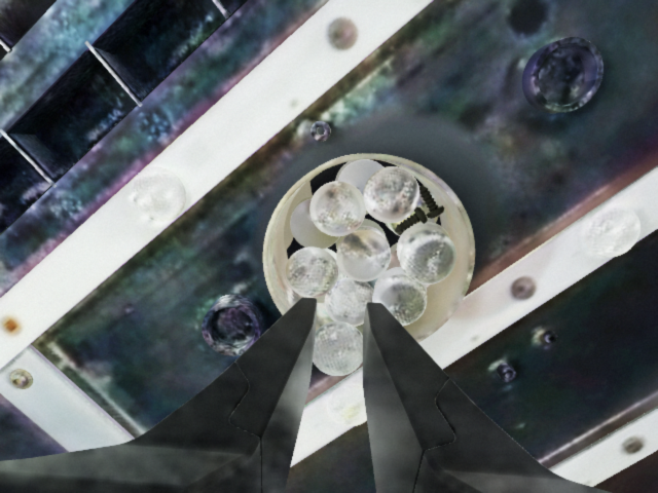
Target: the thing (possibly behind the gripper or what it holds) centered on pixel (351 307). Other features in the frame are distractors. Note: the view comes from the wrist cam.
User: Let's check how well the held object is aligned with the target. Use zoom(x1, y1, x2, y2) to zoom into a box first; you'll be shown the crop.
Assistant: zoom(270, 250, 420, 400)
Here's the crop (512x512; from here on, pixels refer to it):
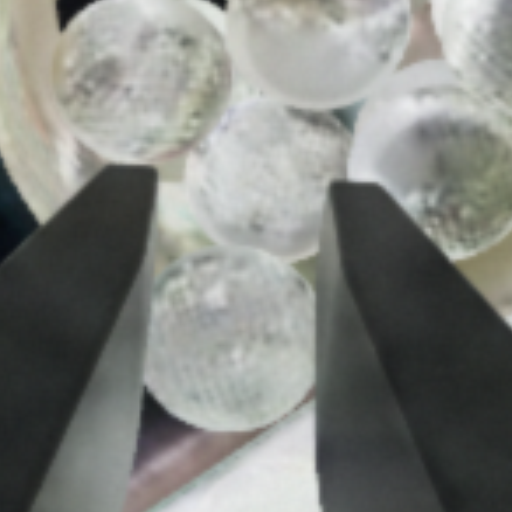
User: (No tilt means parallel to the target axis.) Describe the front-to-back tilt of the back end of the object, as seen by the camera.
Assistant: Leaning toward the camera
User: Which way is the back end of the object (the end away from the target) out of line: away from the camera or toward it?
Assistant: Toward it
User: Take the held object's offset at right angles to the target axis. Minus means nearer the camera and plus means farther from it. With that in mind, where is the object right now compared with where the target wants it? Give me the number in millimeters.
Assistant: +8.0 mm
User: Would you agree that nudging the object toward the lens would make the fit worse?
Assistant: No
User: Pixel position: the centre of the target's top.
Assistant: (276, 197)
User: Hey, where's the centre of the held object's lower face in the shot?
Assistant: (229, 333)
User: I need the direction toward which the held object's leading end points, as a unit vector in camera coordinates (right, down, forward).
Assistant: [0.01, -0.17, 0.99]
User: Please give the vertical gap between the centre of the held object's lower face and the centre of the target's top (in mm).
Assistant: 8.2 mm
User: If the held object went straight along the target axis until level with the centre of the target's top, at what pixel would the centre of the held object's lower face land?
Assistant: (227, 284)
